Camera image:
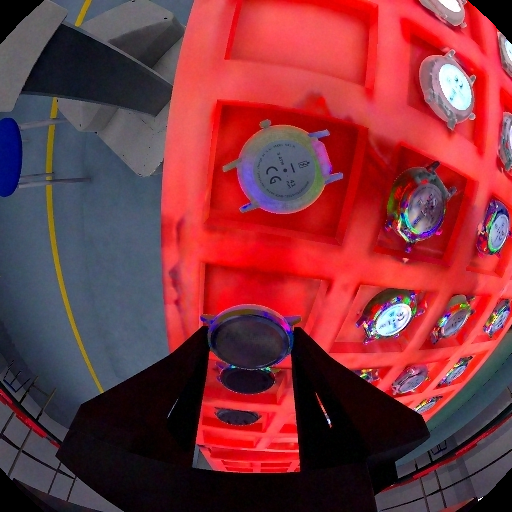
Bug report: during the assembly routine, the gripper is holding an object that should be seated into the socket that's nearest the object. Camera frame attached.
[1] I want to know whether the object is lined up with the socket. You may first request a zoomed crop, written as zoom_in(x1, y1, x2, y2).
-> zoom_in(120, 170, 390, 440)
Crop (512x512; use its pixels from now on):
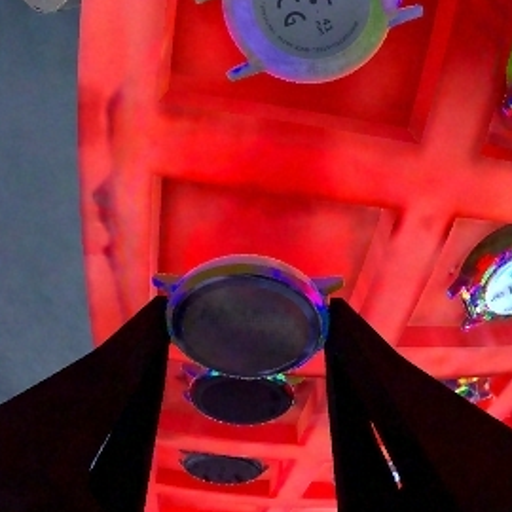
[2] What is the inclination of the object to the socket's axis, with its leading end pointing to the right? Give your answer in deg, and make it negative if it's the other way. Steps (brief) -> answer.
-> Leading end at (248, 304)
10 mm back along its center line: (246, 330)
If it were straight, that would be at (246, 331)
The difference has a component of 0.2 px to the left
At about 3.88 px/mm, that's 0.2 / 3.88 = 0.1 mm
Its back end leans asin(0.1 / 10) = 1° that way, so its leading end points to the right
Answer: 1
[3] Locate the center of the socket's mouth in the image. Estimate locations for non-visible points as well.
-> (261, 274)
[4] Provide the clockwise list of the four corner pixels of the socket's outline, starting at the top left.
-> (150, 173), (399, 209), (346, 345), (149, 320)
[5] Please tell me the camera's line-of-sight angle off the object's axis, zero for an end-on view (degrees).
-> 43
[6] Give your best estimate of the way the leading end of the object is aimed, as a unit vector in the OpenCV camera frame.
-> [0.03, -0.40, 0.91]
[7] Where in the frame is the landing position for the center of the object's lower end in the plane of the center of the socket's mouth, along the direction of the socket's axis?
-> (250, 276)
